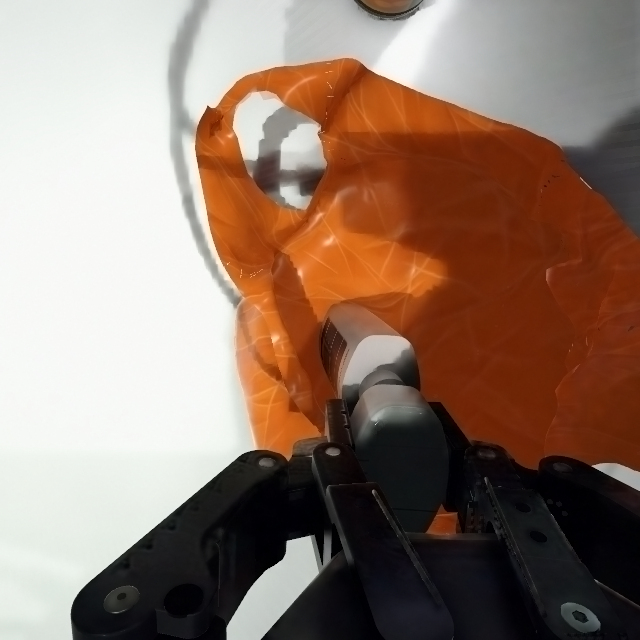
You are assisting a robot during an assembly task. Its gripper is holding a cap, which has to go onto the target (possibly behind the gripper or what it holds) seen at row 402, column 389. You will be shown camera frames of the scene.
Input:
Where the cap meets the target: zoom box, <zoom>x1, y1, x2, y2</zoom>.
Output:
<zoom>260, 340, 470, 550</zoom>
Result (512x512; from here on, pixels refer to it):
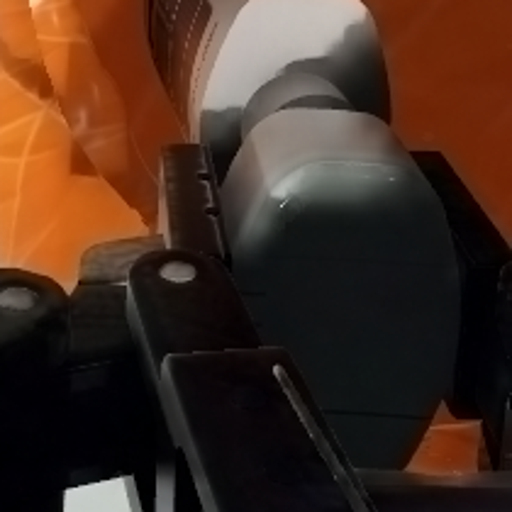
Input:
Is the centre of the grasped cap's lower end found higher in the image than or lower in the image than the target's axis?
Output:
Lower
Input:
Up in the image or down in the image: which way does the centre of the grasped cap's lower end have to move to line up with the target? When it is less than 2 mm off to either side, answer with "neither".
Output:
Up
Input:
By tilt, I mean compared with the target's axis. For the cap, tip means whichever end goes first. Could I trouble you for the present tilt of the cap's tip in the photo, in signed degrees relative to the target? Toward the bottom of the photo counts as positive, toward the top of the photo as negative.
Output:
-2°
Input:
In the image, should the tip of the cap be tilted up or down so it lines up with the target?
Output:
down
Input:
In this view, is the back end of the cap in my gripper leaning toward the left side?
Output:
Yes
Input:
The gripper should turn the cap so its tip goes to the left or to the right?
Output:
So the tip goes to the left.
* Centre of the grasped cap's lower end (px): [311, 258]
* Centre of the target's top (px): [314, 152]
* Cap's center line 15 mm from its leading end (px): [332, 314]
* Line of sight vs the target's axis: 25°
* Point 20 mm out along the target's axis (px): [353, 205]
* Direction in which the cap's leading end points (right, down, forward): [-0.03, -0.20, 0.98]
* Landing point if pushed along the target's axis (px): [296, 231]
